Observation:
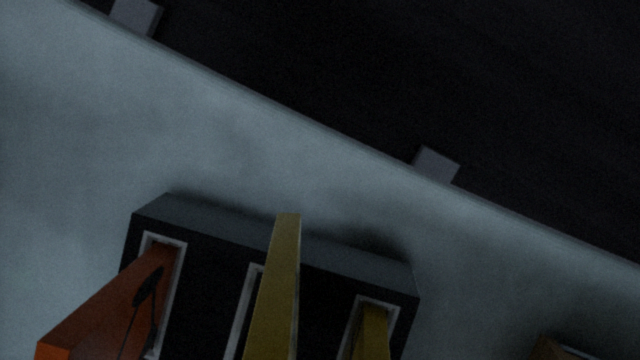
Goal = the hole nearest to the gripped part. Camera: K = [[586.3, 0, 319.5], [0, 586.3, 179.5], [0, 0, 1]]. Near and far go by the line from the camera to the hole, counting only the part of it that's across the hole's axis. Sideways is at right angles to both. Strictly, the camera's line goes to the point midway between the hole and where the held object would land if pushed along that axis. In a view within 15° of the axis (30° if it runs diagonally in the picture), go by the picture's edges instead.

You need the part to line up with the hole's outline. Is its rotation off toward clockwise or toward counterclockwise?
It's off toward counterclockwise.

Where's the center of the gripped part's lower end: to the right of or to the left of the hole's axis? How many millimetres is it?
2.4 mm right

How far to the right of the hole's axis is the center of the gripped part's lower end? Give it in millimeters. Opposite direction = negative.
2.4

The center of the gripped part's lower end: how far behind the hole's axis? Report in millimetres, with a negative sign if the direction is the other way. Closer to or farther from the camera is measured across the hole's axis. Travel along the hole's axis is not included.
-23.7

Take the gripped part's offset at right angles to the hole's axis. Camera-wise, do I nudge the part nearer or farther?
farther

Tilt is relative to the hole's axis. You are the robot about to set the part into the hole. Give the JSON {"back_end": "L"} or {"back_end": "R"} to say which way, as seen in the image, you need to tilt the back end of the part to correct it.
{"back_end": "L"}

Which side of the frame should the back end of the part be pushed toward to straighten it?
Left
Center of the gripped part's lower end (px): [288, 267]
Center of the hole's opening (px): [254, 328]
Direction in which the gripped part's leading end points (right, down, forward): [-0.01, -0.20, 0.98]
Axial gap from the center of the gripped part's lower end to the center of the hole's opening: 2.0 mm
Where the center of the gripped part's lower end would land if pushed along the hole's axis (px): [288, 264]
